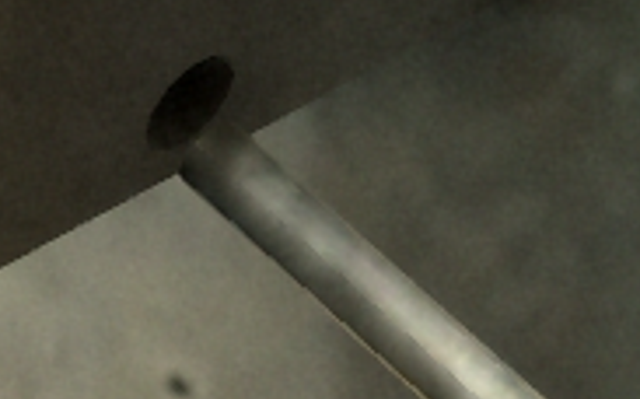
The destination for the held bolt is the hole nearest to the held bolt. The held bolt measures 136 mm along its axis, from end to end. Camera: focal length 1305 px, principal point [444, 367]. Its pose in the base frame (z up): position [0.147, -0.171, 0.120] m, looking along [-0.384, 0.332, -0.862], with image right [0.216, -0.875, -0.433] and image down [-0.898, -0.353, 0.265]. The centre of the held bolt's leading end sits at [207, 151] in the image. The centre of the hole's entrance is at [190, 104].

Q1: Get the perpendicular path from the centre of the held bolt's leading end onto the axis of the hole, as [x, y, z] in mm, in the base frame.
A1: [3.4, -1.4, 3.2]
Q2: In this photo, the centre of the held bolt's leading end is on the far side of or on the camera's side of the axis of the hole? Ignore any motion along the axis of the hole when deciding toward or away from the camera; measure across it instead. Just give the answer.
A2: Far side
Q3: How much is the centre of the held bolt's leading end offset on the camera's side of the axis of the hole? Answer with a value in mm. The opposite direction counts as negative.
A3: -4.6
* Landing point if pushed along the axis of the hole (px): [194, 140]
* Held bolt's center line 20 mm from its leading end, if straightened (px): [403, 330]
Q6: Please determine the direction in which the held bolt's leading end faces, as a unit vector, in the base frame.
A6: [0.38, 0.93, 0.02]
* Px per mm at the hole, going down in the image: 14.2
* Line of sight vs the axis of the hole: 65 degrees
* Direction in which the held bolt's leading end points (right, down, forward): [-0.74, -0.66, 0.14]
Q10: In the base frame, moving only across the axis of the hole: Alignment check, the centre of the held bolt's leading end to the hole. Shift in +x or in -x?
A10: +x
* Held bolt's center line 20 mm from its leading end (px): [406, 329]
